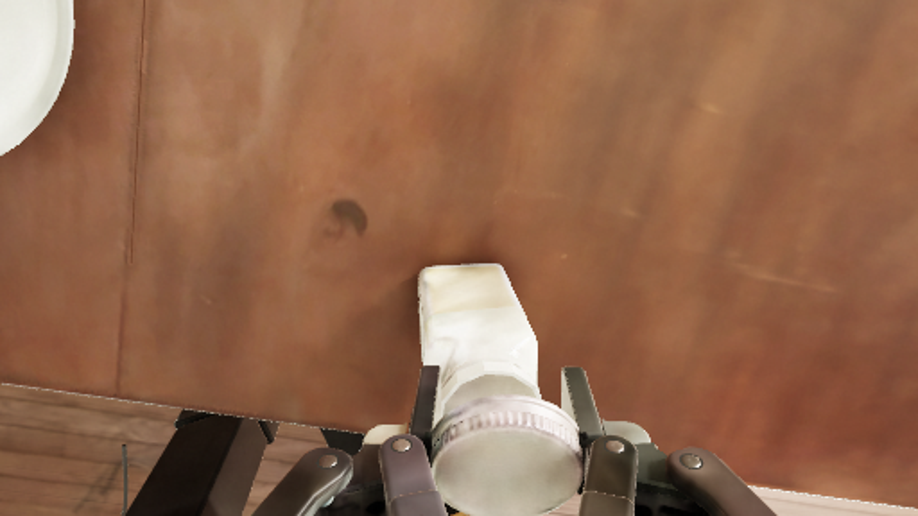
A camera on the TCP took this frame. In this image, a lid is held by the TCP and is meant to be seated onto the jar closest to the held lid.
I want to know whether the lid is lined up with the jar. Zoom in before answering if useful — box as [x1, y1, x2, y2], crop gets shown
[340, 166, 690, 516]
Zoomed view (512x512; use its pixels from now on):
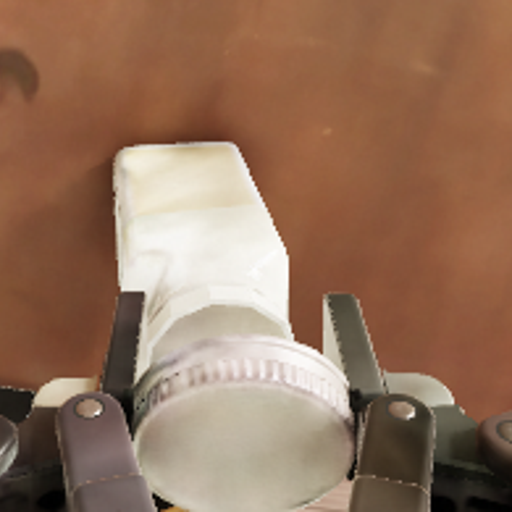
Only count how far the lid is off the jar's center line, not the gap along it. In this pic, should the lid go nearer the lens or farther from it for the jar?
Farther
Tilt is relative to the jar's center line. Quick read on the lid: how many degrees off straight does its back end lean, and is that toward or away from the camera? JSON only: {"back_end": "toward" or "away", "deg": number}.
{"back_end": "away", "deg": 14}
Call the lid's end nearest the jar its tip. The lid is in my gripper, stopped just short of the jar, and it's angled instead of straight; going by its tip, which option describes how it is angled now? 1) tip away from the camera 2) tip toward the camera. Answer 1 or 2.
2
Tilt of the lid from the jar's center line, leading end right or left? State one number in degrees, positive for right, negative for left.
9
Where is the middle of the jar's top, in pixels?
(221, 368)
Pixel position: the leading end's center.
(240, 411)
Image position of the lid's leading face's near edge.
(216, 334)
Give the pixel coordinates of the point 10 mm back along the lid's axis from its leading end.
(243, 454)
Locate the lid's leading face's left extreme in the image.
(130, 425)
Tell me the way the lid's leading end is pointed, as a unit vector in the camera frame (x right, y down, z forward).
[0.00, -0.57, 0.82]
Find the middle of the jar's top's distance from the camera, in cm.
22.6 cm
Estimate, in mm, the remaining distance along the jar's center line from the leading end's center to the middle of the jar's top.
36.5 mm
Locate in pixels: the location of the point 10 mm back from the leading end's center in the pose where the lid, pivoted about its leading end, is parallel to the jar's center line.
(249, 444)
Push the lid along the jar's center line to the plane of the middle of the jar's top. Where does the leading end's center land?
(215, 314)
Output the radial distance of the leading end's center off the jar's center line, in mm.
15.0
